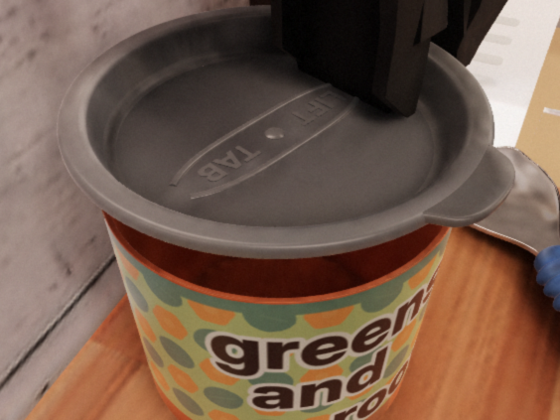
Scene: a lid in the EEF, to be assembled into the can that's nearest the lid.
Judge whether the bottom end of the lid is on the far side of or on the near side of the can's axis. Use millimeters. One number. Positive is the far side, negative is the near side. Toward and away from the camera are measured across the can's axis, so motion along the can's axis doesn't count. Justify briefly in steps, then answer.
Lower end at [274, 135], can at [278, 166]
Gap along the axis ≈ 9.0 mm
Pushed straight in, it lands at [274, 180]
Its miss has a component of 13.2 px to the near side
Scale that way ≈ 3.56 px/mm
Offset = 13.2 / 3.56 = 3.7 mm
So: -3.7

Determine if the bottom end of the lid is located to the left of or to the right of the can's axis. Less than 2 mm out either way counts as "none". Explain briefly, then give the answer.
Lower end at [274, 135], can at [278, 166]
Gap along the axis ≈ 9.0 mm
Pushed straight in, it lands at [274, 180]
Its miss has a component of 3.8 px left
Scale that way ≈ 5.69 px/mm
Offset = 3.8 / 5.69 = 0.7 mm
So: none

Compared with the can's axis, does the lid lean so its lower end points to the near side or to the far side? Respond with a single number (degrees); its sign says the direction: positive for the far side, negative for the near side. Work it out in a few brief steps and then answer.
If it were straight, the lid would be seen about 56° from end-on
It's seen about 56° from end-on
Its rear end leans 56 - 56 = 0°
So: 0

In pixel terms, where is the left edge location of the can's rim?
[107, 167]

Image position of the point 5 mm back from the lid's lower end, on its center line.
[274, 108]

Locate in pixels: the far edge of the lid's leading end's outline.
[275, 54]

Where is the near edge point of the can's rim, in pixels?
[279, 298]

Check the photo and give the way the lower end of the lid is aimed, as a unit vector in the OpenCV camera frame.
[0.00, 0.65, 0.76]

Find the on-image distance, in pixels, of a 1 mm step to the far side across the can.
3.5
